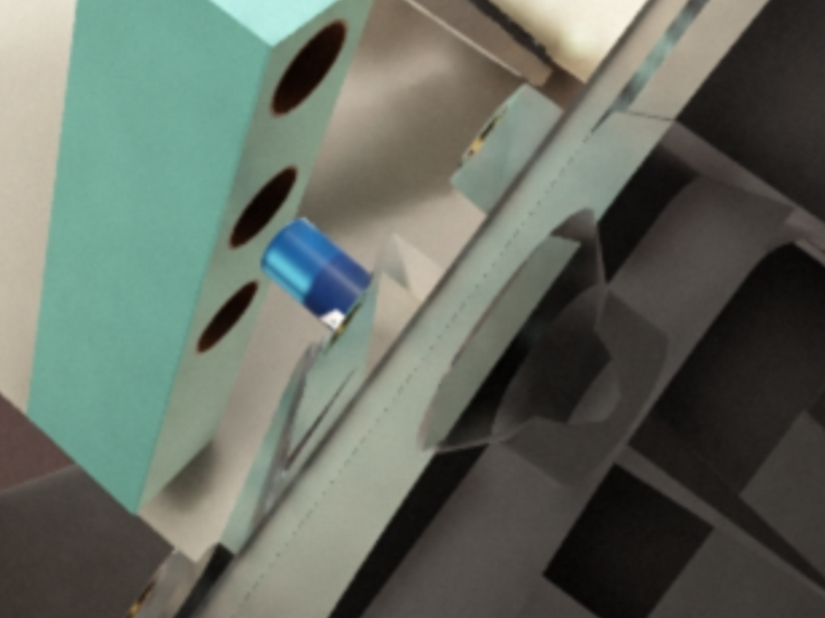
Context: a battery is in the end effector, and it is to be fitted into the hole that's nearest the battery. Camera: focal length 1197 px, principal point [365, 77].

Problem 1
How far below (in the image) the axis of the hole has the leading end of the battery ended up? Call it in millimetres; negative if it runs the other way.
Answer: 3

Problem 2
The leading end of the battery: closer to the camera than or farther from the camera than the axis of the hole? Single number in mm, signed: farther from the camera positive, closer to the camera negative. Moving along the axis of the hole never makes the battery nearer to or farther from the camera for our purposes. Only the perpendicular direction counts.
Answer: -7

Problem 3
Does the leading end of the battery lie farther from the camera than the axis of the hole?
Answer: no

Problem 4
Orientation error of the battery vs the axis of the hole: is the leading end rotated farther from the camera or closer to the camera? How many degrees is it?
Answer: farther, 5°
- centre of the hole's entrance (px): [263, 207]
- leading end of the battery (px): [281, 242]
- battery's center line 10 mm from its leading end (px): [329, 282]
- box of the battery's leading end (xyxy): [257, 215, 303, 269]
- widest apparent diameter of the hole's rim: 99 px
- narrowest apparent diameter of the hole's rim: 27 px
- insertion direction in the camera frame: [-0.77, -0.57, 0.27]
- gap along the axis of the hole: 8 mm
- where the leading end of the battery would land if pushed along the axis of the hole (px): [244, 212]
